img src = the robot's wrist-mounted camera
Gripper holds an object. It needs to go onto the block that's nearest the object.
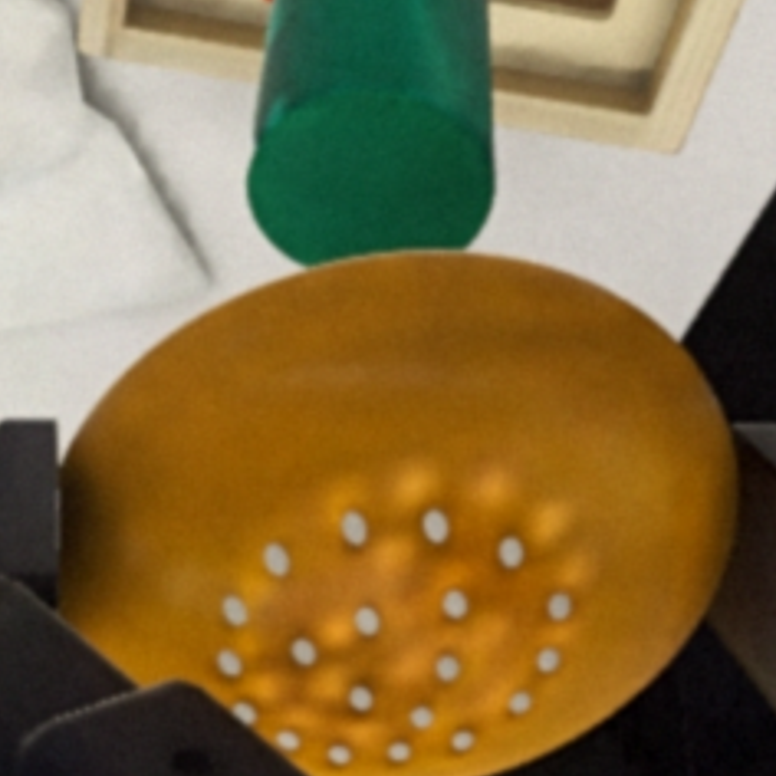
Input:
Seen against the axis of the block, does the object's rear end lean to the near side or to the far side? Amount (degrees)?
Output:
3° to the near side
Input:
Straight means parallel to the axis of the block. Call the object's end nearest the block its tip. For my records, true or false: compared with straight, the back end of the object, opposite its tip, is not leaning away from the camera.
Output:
True
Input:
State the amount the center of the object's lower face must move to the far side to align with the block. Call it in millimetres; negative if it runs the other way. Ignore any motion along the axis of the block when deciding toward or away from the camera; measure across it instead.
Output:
-10.7
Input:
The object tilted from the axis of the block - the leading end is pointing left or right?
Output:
left
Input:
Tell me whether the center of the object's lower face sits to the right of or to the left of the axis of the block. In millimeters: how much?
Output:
2.8 mm right
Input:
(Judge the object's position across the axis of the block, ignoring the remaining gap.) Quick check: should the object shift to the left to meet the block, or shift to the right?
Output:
It should shift to the left.
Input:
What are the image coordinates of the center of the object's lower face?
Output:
(377, 517)
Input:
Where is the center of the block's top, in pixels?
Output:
(368, 194)
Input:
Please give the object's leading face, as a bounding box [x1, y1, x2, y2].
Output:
[43, 243, 712, 729]
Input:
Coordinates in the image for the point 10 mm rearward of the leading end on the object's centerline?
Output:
(399, 588)
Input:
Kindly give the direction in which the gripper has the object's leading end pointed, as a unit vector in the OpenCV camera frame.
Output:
[-0.07, -0.58, 0.81]
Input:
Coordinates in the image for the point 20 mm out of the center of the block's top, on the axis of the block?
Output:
(362, 301)
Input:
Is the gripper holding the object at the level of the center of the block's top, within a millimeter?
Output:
no
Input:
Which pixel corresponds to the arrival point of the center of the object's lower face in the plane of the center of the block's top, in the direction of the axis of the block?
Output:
(388, 262)
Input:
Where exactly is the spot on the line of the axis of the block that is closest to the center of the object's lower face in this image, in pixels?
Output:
(353, 445)
